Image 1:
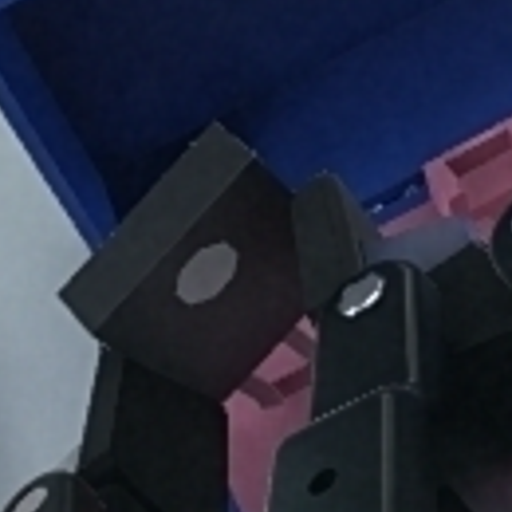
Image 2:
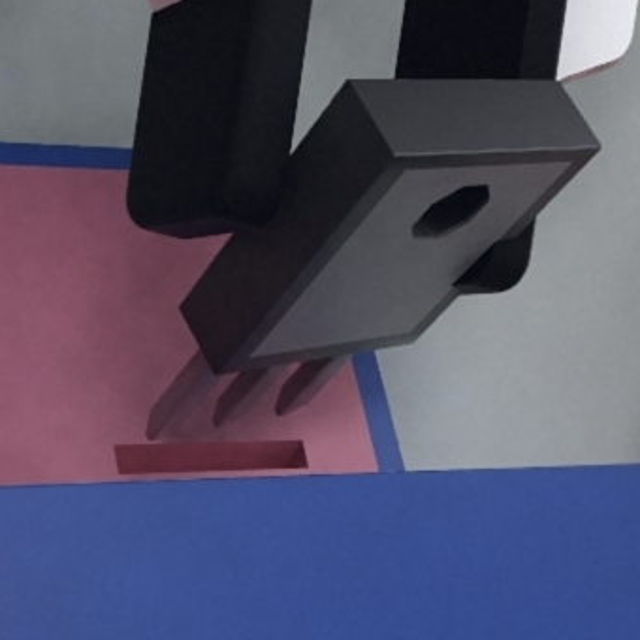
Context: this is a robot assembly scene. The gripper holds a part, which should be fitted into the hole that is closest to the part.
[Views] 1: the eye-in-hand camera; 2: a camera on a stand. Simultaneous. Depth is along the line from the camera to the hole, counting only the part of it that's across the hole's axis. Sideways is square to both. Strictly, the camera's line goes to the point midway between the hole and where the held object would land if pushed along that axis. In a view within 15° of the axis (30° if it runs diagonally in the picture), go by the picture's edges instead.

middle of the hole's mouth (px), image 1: (320, 368)
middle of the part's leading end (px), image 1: (321, 358)
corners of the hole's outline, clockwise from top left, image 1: (250, 392), (380, 325), (391, 343), (259, 411)
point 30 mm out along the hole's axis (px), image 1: (272, 274)
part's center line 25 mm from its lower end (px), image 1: (254, 306)
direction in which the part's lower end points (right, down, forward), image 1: [0.47, 0.47, 0.75]
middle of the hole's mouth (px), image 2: (213, 456)
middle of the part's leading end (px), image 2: (216, 424)
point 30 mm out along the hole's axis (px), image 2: (292, 326)
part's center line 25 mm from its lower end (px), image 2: (323, 299)
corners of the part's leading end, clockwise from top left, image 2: (141, 431), (280, 405), (287, 418), (148, 444)
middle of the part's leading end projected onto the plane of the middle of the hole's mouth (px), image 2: (204, 445)
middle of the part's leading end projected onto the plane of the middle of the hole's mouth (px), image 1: (329, 373)
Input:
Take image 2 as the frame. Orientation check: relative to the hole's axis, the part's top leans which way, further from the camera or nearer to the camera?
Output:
further
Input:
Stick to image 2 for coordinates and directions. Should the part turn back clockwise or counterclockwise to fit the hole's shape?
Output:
clockwise
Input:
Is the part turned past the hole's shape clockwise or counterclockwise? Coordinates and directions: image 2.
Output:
counterclockwise
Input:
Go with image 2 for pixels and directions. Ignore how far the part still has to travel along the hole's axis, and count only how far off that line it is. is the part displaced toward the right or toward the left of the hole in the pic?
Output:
toward the left
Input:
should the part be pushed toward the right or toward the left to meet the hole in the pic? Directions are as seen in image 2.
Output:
toward the right
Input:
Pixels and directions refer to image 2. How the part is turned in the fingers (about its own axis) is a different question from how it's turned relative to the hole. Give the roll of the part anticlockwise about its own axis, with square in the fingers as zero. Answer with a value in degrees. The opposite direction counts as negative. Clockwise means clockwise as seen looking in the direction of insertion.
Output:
18
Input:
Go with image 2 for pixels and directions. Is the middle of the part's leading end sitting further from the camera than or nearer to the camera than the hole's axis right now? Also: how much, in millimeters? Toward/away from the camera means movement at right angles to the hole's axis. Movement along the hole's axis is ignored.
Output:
0.8 mm further
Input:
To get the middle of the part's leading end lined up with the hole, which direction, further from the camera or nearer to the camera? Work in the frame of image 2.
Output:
nearer
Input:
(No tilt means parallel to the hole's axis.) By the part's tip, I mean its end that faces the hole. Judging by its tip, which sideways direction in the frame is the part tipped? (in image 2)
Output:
Left
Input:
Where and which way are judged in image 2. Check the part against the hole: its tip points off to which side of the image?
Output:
Left
